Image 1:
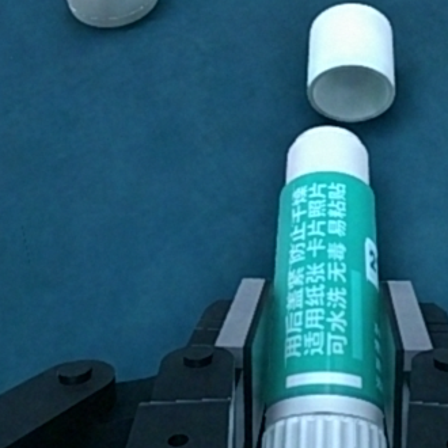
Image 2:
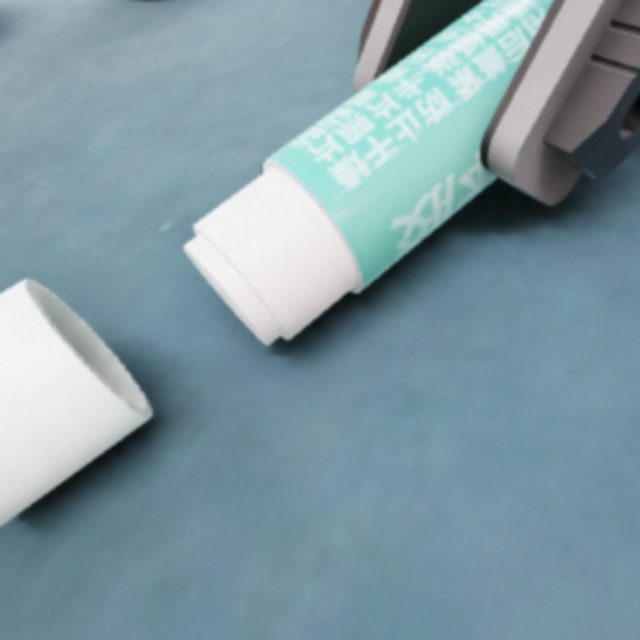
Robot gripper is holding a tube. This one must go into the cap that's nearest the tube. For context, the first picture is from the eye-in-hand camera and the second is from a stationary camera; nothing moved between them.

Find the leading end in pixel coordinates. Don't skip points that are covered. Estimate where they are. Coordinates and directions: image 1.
[327, 149]
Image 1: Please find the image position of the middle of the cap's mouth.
[351, 94]
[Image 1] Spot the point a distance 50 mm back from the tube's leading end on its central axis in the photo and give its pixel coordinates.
[325, 319]
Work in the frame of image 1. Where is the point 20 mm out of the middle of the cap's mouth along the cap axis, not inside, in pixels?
[350, 150]
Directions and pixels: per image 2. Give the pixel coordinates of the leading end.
[226, 298]
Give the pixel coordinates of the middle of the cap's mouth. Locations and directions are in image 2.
[95, 350]
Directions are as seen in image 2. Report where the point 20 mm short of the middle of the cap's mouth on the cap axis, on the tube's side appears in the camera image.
[209, 275]
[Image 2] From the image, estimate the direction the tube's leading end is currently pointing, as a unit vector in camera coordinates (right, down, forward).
[-0.74, 0.65, -0.18]
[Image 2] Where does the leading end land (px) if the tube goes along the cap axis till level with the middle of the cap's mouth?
[111, 377]
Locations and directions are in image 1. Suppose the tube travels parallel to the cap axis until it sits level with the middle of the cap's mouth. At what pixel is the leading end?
[329, 95]
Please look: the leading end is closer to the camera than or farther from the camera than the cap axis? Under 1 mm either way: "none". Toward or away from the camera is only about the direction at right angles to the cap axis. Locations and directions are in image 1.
none
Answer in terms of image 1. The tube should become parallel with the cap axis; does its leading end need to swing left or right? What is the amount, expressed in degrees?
right, 1°
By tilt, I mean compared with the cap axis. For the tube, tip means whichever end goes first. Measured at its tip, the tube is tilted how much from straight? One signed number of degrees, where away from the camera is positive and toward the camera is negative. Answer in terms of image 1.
+4°
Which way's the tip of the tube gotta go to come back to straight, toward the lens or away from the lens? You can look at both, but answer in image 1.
Toward
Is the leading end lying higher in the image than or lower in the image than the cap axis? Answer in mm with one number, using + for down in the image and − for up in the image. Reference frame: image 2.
+4.2
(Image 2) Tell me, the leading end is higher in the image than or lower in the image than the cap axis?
lower
